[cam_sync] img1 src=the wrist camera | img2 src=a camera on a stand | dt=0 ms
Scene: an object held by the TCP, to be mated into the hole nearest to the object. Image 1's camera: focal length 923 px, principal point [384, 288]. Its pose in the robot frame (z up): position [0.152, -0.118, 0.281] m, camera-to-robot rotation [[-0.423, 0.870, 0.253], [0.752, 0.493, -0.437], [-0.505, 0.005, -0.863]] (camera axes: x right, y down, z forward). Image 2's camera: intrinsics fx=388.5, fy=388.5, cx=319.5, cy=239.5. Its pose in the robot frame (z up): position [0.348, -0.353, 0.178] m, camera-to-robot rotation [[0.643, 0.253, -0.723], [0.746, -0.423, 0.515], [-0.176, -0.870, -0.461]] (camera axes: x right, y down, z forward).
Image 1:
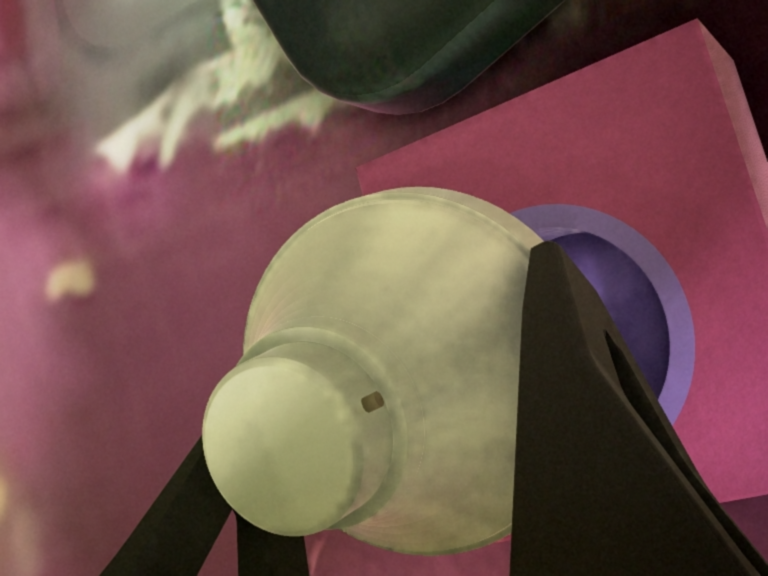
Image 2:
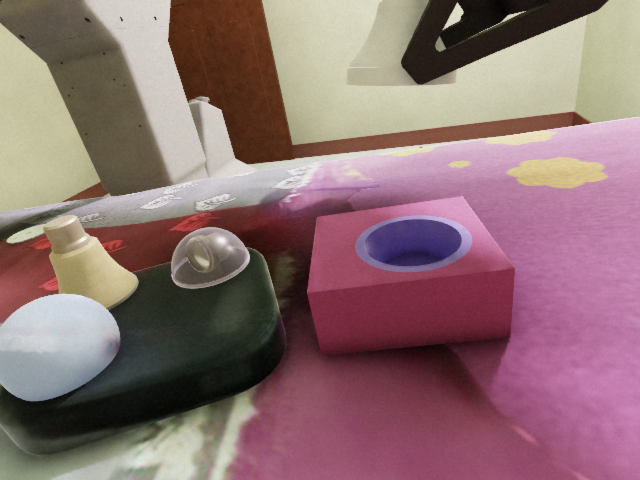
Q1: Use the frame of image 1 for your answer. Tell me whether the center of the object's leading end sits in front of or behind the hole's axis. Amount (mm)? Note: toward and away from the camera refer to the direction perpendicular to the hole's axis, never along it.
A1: In front, 11.5 mm

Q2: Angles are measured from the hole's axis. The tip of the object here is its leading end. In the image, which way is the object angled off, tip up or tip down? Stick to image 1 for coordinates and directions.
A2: Tip up

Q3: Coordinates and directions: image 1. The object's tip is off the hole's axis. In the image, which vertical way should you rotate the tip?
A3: Down

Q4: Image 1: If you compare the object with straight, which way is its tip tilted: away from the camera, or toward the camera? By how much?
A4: Away from the camera, 5 degrees

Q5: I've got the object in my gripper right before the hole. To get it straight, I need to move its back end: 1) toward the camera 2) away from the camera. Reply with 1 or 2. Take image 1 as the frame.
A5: 2
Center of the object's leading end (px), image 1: [420, 366]
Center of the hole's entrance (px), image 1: [551, 343]
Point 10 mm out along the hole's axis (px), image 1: [537, 346]
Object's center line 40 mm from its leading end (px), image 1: [305, 432]
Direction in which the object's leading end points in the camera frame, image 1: [0.40, -0.13, 0.91]
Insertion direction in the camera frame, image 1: [0.50, 0.00, 0.86]
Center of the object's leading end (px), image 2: [399, 83]
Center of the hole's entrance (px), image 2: [411, 240]
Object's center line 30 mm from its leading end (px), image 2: [403, 21]
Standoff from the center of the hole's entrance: 93.0 mm
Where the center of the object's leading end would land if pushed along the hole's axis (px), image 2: [411, 231]
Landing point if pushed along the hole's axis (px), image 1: [594, 337]

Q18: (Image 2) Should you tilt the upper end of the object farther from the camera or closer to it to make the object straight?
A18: closer

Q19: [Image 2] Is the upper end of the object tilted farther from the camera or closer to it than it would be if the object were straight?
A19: farther
